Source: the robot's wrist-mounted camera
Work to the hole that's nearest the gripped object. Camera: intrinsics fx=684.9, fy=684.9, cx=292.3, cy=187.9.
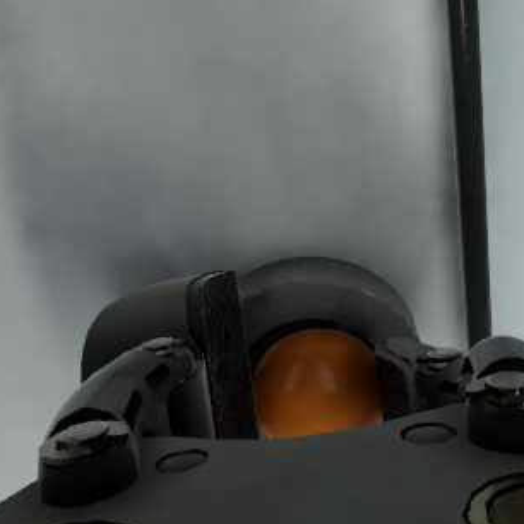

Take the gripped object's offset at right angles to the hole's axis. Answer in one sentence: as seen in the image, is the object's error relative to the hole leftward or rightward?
Its error is rightward.
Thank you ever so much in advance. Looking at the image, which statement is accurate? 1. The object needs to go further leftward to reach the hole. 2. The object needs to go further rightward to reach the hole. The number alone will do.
1
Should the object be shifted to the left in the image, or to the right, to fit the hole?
It should be shifted to the left.
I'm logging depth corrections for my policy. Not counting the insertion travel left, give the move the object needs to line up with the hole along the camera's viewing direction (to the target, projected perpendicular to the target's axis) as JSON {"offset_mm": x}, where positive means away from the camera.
{"offset_mm": 1.6}
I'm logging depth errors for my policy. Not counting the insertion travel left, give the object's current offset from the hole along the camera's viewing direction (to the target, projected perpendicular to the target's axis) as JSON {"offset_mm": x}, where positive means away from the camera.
{"offset_mm": -1.6}
